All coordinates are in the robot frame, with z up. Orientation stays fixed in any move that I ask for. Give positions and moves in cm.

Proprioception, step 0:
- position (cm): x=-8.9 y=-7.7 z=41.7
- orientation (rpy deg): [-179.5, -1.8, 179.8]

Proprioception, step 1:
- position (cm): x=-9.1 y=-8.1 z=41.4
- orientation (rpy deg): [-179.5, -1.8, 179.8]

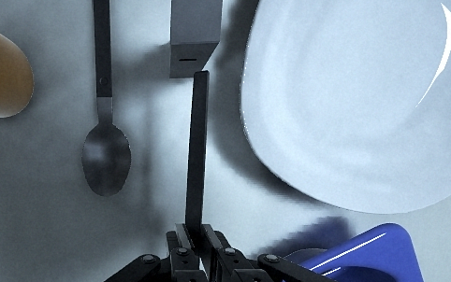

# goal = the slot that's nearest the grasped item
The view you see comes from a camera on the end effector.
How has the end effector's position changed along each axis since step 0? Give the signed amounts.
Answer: x=-0.2 y=-0.4 z=-0.3
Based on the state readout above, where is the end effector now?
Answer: x=-9.1 y=-8.1 z=41.4
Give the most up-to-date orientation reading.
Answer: [-179.5, -1.8, 179.8]
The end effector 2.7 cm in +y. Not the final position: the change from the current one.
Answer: x=0.0 y=2.7 z=0.0
